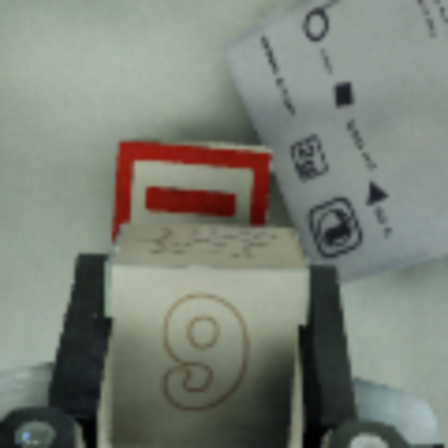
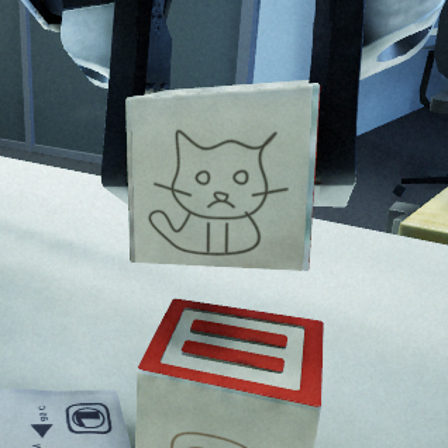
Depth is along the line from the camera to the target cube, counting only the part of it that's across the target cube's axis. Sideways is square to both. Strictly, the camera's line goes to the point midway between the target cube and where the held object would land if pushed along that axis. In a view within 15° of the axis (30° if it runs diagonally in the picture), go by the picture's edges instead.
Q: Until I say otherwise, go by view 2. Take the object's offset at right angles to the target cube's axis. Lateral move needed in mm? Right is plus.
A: 4 mm
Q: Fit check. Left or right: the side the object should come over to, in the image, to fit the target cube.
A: Right
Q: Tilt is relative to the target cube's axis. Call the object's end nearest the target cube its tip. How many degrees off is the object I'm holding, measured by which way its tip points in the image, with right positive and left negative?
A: 4°
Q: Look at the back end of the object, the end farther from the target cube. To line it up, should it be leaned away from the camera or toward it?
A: Toward it
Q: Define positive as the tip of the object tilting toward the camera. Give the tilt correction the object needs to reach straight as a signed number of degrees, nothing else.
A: -5
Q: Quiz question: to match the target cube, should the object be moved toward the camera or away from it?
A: Toward it
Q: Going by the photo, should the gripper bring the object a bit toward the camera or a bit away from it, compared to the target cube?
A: A bit toward the camera, 13 mm.
